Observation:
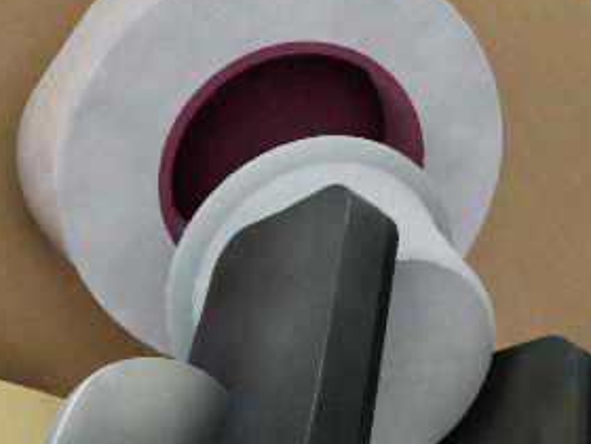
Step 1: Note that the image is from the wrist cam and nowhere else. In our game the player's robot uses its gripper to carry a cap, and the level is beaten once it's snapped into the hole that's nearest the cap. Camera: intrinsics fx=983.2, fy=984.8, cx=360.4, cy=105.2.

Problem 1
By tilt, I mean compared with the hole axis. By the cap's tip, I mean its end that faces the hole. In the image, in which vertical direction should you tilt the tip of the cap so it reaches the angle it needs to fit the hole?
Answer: Up

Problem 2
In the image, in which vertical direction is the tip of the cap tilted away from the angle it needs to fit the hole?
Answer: Down

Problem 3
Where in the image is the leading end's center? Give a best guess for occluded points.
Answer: (316, 281)

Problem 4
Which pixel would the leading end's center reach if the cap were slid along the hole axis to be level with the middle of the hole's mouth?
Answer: (256, 181)

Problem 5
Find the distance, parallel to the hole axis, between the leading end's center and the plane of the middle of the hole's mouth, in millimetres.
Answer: 33 mm

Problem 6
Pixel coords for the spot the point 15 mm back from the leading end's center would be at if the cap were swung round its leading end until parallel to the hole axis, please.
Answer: (354, 344)

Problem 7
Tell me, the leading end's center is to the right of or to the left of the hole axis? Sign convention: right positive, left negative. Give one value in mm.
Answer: -7

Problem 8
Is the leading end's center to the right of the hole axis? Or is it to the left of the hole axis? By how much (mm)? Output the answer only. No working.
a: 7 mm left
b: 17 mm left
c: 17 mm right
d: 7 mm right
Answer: a

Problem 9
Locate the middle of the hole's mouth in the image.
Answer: (296, 174)

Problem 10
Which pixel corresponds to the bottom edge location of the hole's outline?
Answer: (299, 286)

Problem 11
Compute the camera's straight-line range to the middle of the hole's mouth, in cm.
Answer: 15.7 cm

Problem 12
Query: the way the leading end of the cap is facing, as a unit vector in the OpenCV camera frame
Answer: [-0.40, -0.26, 0.88]

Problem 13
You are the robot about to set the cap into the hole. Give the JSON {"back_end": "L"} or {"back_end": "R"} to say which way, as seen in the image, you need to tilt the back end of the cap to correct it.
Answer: {"back_end": "L"}

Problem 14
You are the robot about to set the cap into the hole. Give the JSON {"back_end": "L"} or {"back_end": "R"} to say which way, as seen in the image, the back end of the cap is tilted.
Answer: {"back_end": "R"}

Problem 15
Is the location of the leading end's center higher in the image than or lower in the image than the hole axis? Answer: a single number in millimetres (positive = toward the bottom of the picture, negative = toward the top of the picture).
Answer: 0
